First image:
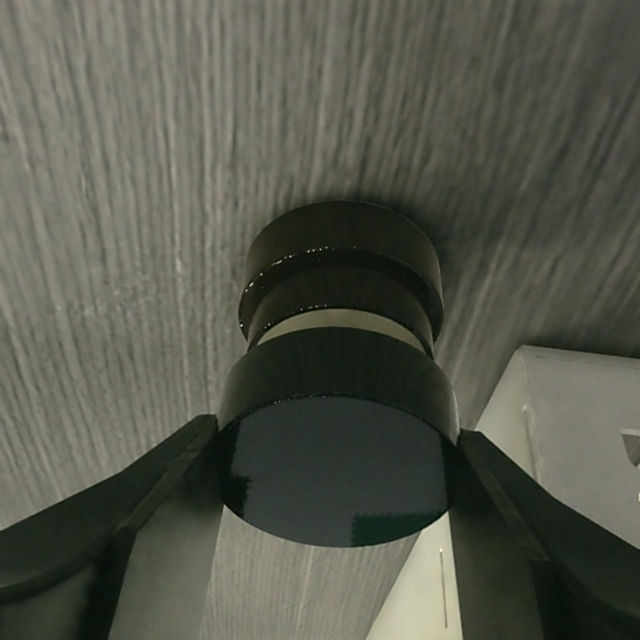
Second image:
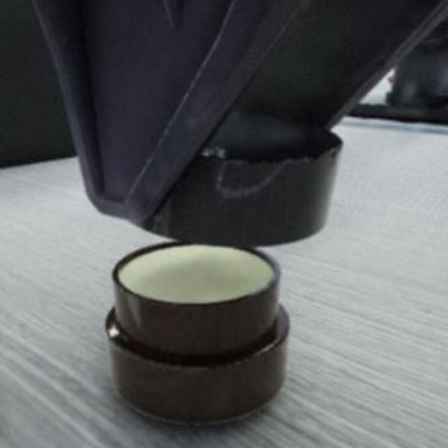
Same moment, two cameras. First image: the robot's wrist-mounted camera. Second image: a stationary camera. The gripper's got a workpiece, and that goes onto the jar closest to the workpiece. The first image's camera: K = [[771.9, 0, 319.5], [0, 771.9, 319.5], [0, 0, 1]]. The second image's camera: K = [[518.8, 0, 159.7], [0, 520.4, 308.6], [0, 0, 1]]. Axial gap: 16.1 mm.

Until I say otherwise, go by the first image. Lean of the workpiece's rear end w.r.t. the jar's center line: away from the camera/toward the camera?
toward

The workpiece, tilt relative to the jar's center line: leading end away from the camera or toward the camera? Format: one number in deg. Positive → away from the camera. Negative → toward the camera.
5

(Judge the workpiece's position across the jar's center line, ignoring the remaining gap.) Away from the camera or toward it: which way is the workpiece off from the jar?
toward

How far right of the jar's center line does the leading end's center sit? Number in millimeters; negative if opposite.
-0.2

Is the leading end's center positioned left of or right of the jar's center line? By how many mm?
left, 0.2 mm
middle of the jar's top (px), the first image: (339, 369)
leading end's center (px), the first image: (337, 412)
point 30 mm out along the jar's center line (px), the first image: (336, 495)
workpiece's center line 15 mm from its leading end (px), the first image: (334, 476)
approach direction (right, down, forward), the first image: [0.03, -0.74, 0.67]
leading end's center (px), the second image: (220, 206)
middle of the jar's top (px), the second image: (195, 267)
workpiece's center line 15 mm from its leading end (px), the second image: (227, 134)
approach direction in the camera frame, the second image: [0.05, 0.89, 0.46]
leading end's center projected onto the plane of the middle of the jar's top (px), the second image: (219, 274)
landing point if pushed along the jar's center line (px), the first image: (339, 347)
